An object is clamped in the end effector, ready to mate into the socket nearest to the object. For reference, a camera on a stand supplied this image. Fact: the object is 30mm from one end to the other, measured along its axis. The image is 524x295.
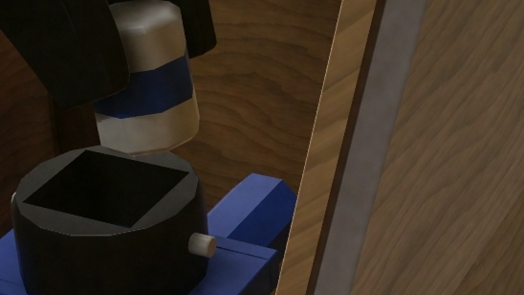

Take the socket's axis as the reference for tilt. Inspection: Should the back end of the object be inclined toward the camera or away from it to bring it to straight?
The back end should be inclined 6° toward the camera.
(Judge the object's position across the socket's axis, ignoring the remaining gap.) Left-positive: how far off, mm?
-12 mm
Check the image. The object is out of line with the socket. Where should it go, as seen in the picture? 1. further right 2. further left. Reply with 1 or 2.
2
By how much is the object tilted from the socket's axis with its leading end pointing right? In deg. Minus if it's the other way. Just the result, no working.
6
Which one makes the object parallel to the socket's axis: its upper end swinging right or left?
Right
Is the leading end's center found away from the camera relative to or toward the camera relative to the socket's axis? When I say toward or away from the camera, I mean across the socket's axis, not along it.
Toward
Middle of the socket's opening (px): (106, 187)
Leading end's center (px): (152, 138)
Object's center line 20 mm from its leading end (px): (136, 55)
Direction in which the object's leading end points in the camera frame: [0.17, 0.91, 0.38]
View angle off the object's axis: 69°
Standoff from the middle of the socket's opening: 18 mm
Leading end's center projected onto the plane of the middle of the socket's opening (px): (158, 208)
